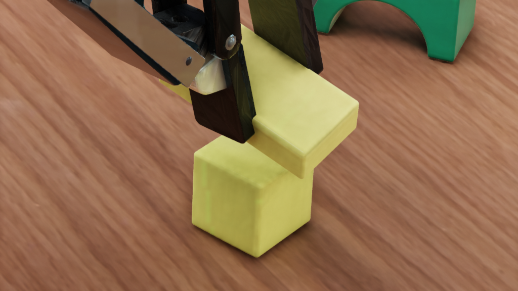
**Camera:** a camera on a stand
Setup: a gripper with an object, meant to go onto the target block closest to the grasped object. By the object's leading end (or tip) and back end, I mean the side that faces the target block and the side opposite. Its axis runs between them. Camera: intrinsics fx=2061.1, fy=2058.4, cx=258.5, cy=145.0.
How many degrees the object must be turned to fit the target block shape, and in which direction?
2° clockwise
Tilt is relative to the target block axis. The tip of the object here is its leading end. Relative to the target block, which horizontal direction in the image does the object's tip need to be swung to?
Right
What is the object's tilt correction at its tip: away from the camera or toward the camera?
The tip needs 17° toward the camera.
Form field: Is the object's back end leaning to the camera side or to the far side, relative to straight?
The back end leans 17° to the camera side.
